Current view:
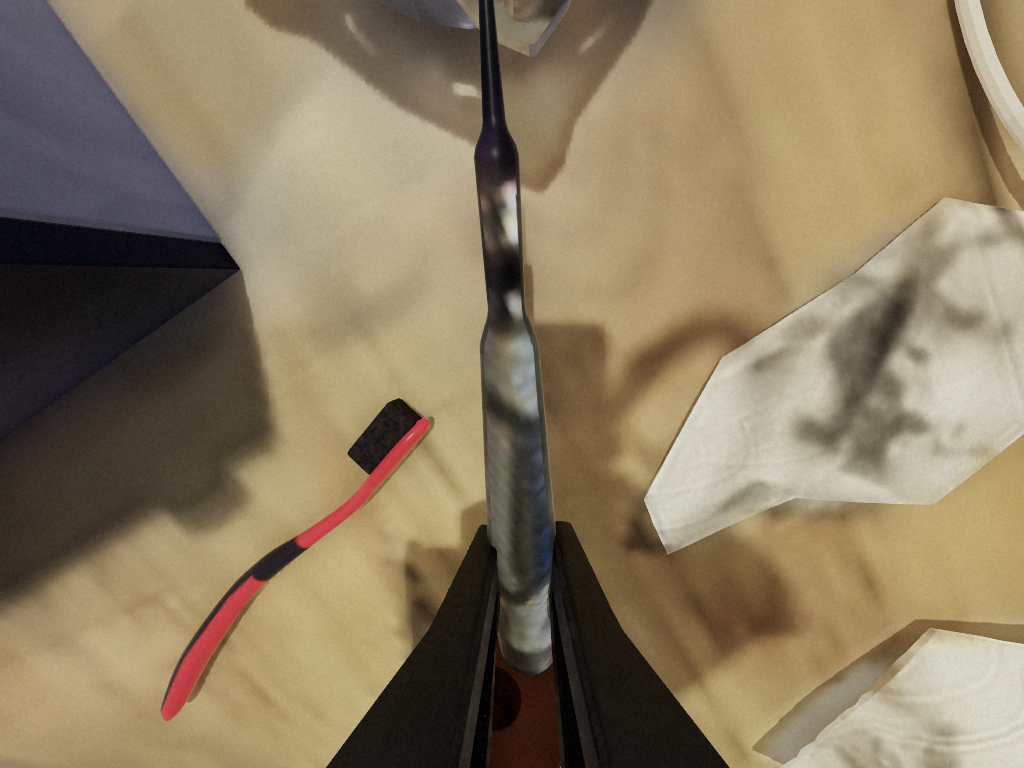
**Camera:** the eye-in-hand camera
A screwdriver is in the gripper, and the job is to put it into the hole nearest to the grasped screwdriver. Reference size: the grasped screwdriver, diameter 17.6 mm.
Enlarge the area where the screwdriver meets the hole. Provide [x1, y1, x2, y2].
[340, 348, 760, 768]
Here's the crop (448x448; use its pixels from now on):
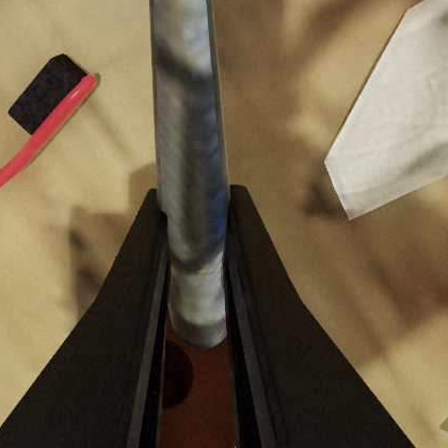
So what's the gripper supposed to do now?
Tilt the screwdriver's tail end 10.3 deg right and 15.5 deg away from the camera, pivoting on its leading end. Shift the screwdriver 7 mm left and 1 mm away from the camera. Then guide it straight in.
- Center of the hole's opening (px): (161, 370)
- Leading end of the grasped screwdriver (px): (201, 314)
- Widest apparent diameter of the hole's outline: 71 px
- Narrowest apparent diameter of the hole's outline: 64 px
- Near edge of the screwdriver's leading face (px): (196, 348)
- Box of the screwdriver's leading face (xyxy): [170, 283, 232, 349]
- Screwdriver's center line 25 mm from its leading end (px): (197, 257)
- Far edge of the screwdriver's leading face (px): (206, 283)
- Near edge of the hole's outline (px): (151, 406)
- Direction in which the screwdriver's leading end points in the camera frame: [0.06, 0.88, 0.47]
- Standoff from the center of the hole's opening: 26 mm
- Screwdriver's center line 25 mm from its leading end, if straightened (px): (219, 239)
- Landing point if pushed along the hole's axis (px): (184, 382)
